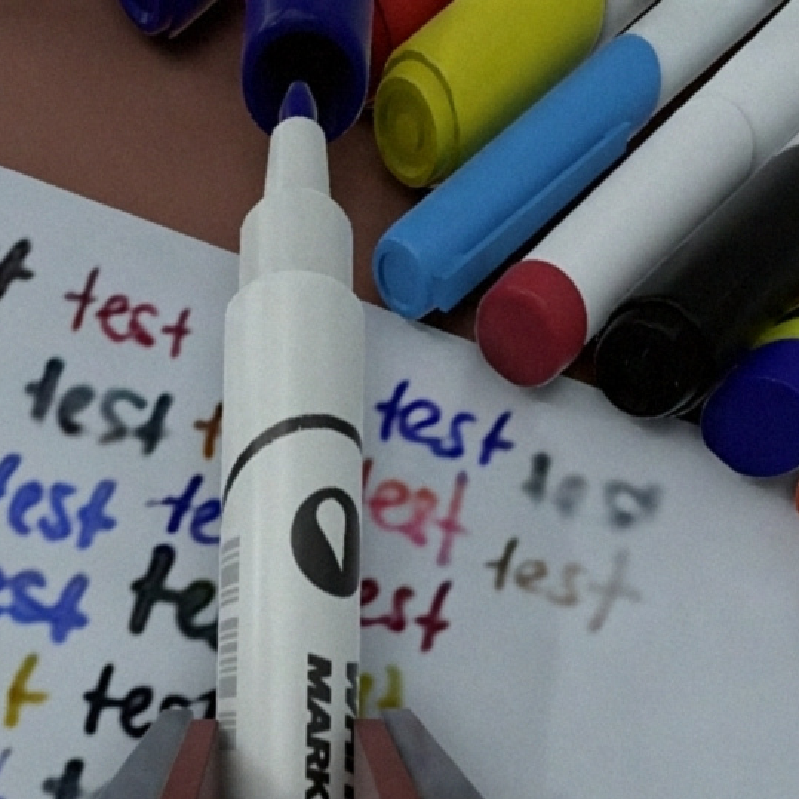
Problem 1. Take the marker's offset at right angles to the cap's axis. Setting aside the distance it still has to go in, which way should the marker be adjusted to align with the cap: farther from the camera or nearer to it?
Farther
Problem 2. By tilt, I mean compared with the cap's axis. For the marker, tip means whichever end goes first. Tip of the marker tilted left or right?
Left
